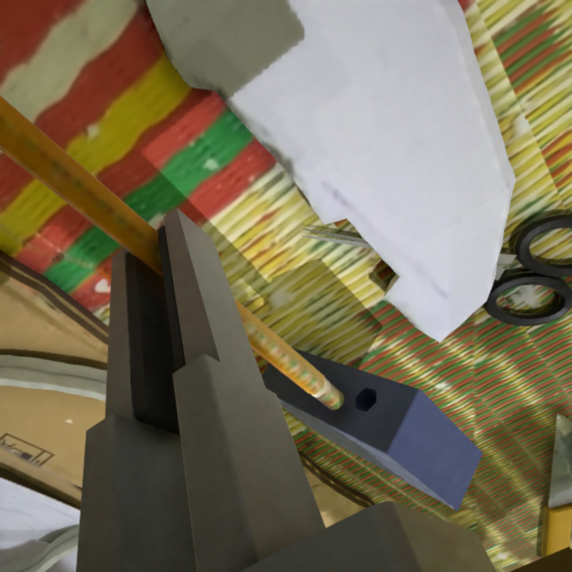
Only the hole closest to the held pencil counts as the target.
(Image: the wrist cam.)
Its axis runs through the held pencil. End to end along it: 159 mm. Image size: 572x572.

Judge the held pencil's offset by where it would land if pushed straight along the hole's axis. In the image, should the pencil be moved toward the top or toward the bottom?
Top
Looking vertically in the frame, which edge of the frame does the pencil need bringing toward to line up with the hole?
The top edge
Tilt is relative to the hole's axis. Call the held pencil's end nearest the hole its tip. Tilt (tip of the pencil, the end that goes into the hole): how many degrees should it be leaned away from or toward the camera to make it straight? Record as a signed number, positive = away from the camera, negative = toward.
-5.8°
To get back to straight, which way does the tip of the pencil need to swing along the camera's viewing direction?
Toward the camera
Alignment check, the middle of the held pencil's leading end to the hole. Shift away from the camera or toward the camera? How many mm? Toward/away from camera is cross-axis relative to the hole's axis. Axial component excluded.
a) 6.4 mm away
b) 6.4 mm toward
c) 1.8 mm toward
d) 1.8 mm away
b
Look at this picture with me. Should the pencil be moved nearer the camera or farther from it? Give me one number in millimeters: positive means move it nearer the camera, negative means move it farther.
+6.4 mm
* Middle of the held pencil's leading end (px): (337, 401)
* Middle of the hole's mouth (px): (365, 399)
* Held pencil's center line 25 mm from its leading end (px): (296, 368)
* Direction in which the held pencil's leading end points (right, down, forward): [0.58, 0.57, 0.58]
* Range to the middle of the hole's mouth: 15.8 cm
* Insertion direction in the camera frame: [0.63, 0.60, 0.50]
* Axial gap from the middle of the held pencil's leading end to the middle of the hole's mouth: 3.5 mm
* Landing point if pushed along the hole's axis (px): (342, 406)
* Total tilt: 5.8°
